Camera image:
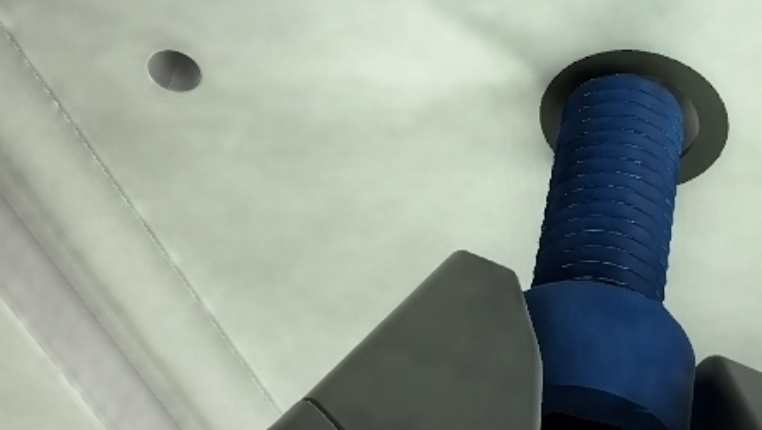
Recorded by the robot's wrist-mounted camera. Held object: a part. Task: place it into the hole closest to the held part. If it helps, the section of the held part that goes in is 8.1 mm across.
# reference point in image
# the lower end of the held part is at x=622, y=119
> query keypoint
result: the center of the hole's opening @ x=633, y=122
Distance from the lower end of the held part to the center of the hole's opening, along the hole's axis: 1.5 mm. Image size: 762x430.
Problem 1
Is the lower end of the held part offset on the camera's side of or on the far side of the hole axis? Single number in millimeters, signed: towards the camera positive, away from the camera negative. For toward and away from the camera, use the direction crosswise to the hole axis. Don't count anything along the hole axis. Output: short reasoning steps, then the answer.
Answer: Leading end at x=622, y=119, hole at x=633, y=122
Gap along the axis ≈ 1.5 mm
Pushed straight in, it lands at x=625, y=104
Its miss has a component of 17.0 px towards the camera
Scale that way ≈ 11.03 px/mm
Offset = 17.0 / 11.03 = 1.5 mm
=> 1.5
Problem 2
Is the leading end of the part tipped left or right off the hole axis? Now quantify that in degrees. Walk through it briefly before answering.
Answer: Leading end at x=622, y=119
20 mm back along its center line: x=589, y=346
If it were straight, that would be at x=589, y=343
The difference has a component of 1.0 px right
At about 16.86 px/mm, that's 1.0 / 16.86 = 0.1 mm
Its back end leans asin(0.1 / 20) = 0° that way
=> 0°
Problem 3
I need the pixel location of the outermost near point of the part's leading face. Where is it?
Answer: x=629, y=73
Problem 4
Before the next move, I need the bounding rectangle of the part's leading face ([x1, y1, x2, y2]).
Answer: [562, 72, 684, 163]
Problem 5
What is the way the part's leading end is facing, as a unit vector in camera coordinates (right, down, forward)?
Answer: [0.16, -0.69, 0.70]
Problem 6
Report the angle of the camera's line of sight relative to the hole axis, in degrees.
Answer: 42°
